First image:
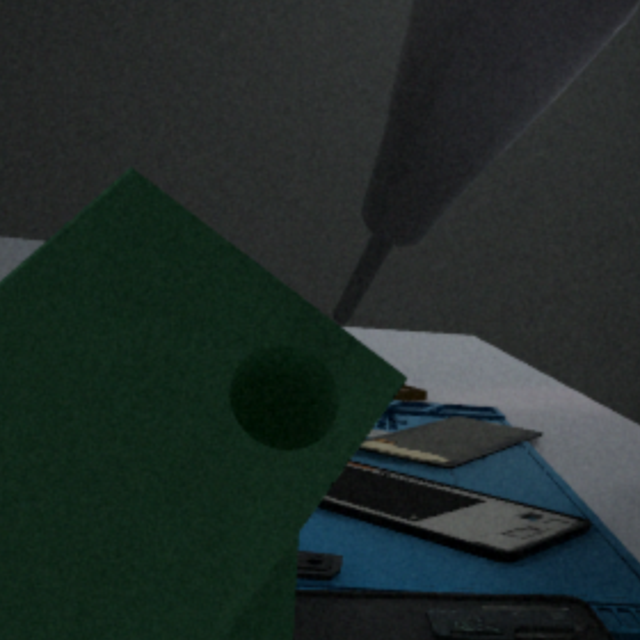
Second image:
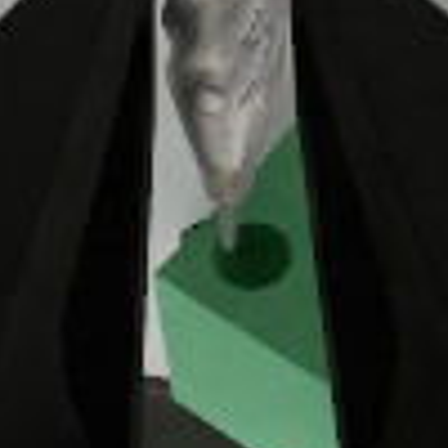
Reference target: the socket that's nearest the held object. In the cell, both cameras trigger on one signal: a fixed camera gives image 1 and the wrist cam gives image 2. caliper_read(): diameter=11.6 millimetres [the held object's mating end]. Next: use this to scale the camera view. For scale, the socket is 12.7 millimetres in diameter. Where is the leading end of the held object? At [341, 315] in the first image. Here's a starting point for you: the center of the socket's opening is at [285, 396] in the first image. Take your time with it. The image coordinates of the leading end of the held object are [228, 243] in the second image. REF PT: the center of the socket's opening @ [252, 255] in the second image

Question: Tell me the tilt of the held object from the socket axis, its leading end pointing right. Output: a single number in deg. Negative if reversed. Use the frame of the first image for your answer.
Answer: 0.9
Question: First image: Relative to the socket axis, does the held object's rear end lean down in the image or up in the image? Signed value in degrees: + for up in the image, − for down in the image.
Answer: 3.7
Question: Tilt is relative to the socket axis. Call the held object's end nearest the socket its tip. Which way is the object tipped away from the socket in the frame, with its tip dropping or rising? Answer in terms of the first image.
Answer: dropping
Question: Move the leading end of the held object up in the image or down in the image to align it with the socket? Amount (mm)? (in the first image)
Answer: 5.0 mm down
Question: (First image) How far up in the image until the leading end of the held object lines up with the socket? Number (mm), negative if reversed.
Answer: -5.0
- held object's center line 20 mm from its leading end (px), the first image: [404, 201]
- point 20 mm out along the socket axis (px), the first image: [334, 321]
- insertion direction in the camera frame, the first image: [-0.34, 0.39, 0.86]
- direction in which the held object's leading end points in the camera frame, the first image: [-0.32, 0.45, 0.83]
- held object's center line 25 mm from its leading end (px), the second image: [226, 159]
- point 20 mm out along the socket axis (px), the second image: [251, 188]
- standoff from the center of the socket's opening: 12.1 mm
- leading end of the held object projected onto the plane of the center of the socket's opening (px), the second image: [230, 280]
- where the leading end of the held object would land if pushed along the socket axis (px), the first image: [312, 360]
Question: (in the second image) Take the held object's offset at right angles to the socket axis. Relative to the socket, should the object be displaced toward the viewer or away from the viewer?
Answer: Away from the viewer
